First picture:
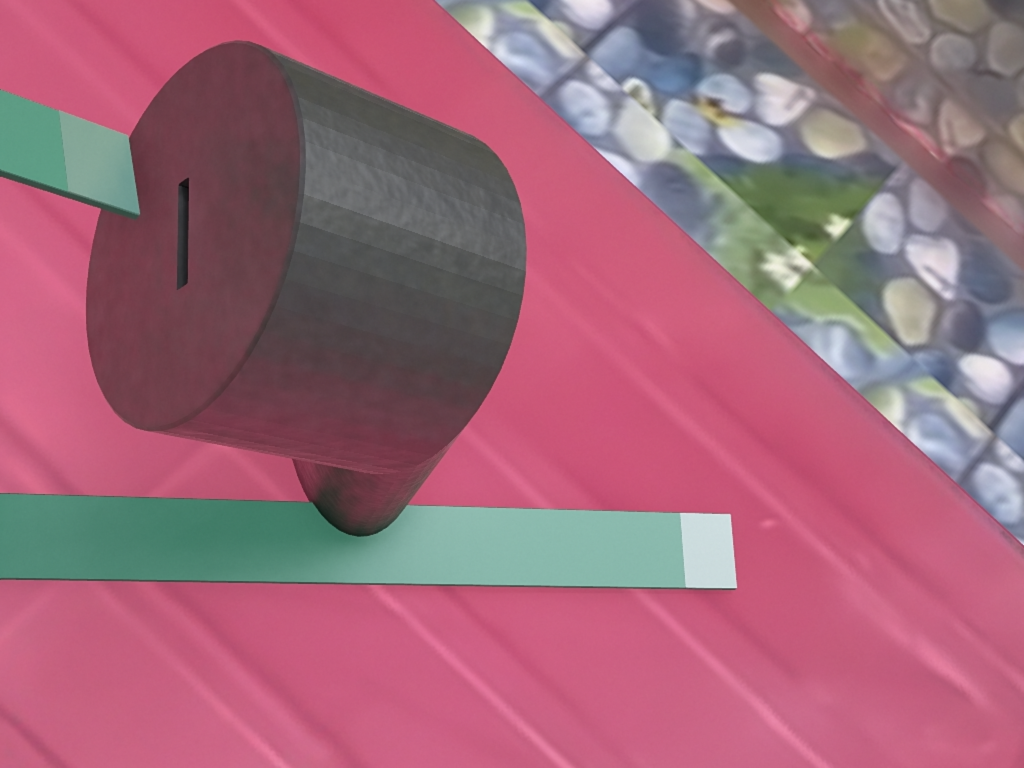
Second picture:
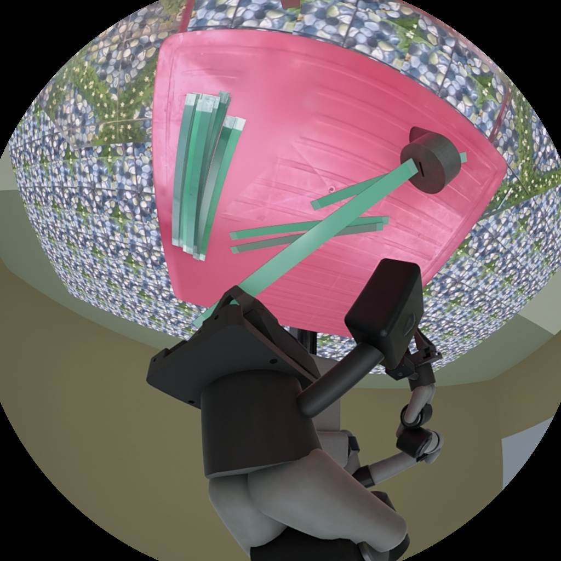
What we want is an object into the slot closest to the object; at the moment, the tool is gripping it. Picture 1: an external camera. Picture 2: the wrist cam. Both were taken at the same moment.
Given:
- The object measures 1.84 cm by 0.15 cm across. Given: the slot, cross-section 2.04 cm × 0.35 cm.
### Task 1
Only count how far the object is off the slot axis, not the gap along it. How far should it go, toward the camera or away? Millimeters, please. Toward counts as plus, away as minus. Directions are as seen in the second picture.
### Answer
-2.6 mm
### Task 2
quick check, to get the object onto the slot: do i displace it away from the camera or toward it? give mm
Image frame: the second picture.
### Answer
away from the camera, 2.6 mm
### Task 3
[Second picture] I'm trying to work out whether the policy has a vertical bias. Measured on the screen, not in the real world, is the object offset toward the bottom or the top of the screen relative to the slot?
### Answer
Top
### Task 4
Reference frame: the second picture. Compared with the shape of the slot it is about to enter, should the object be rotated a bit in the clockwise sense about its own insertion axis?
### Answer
Yes
